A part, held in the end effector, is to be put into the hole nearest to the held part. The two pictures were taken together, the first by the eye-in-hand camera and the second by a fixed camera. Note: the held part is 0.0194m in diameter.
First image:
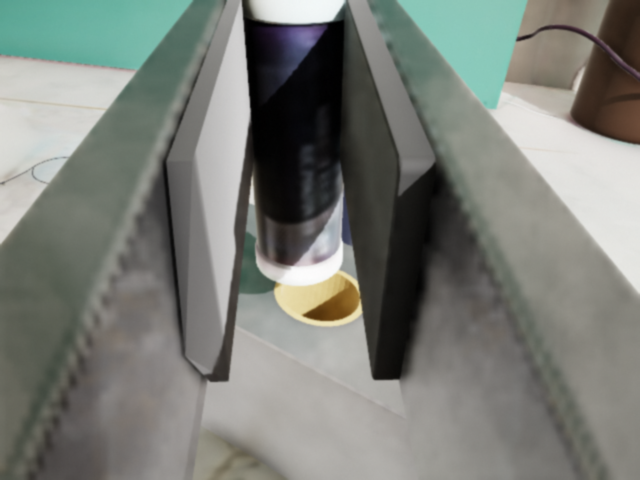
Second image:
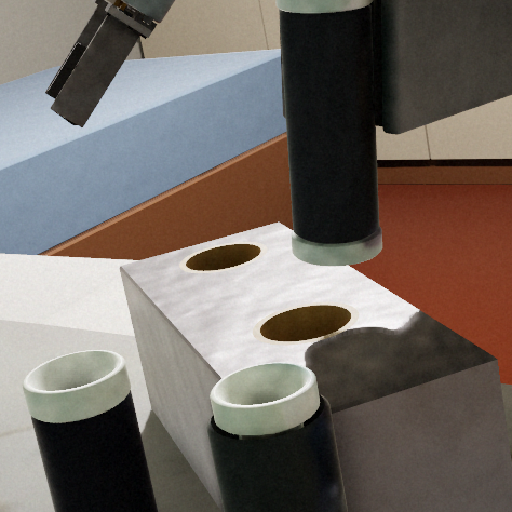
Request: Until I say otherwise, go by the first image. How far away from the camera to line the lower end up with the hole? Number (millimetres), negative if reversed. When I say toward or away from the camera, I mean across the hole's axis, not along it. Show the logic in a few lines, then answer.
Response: The first image: lower end at (299, 258), hole at (320, 293)
The second image: lower end at (337, 250), hole at (305, 322)
Let g be the gap along the axis, d the offset away from the first image's camera, and s the offset to the right in the first image
s ≈ -6.3 mm
In the first image it looks 6.8 mm out along the axis: 0.77 g + 0.64 d + 0.02 s = 6.8
In the second image it looks 14.0 mm out along the axis: 0.93 g - 0.24 d + 0.27 s = 14.0
Solving: g = 15.0 mm, d = -7.2 mm
Final answer: 7.2

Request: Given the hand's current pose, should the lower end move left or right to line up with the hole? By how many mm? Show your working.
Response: Lower end at (299, 258), hole at (320, 293)
Gap along the axis ≈ 15.0 mm
Pushed straight in, it lands at (292, 308)
Its miss has a component of 25.5 px left
Scale that way ≈ 4.02 px/mm
Offset = 25.5 / 4.02 = 6.3 mm
Final answer: right, 6.3 mm

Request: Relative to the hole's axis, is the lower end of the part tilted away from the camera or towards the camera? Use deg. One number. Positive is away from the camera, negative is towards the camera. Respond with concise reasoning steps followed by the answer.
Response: If it were straight, the part would be seen about 54° from end-on
It's seen about 52° from end-on
Its upper end leans 54 - 52 = 2° towards the camera, so its lower end points away from the camera
Final answer: 2

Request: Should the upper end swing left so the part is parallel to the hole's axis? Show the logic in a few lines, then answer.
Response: Lower end at (299, 258)
50 mm back along its center line: (296, 26)
If it were straight, that would be at (331, 27)
The difference has a component of 33.9 px left
At about 5.87 px/mm, that's 33.9 / 5.87 = 5.8 mm
Its upper end leans asin(5.8 / 50) = 7° that way, so its lower end points right
Final answer: no

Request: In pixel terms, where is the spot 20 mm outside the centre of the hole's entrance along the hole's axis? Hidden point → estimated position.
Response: (332, 228)

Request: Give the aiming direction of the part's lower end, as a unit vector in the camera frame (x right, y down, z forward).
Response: [-0.01, 0.80, 0.59]

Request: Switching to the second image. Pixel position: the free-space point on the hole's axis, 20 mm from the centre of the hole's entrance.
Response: (289, 236)

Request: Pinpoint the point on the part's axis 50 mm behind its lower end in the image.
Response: (325, 17)

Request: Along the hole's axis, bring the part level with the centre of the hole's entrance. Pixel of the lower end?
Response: (348, 314)
